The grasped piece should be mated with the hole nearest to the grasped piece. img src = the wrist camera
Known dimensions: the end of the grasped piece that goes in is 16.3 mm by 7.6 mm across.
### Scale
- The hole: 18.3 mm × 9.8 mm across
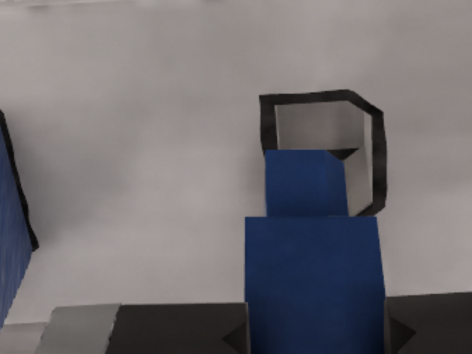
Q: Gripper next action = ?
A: Tilt the grasped piece's rear end 4.3° toward the viewer, pivoting on its leading end. Twist it 4.0° anticlockwise, as seen from its rear end. Shift the grasped piece 3 mm to the right. Then push it straight in.

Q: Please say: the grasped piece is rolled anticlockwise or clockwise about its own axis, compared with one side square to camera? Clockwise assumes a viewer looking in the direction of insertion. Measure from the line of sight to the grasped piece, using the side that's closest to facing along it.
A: Clockwise
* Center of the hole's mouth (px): (326, 165)
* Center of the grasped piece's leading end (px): (302, 201)
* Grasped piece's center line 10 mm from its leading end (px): (306, 296)
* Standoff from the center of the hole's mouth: 5 mm
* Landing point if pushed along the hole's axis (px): (299, 162)
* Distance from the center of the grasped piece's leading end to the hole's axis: 3 mm
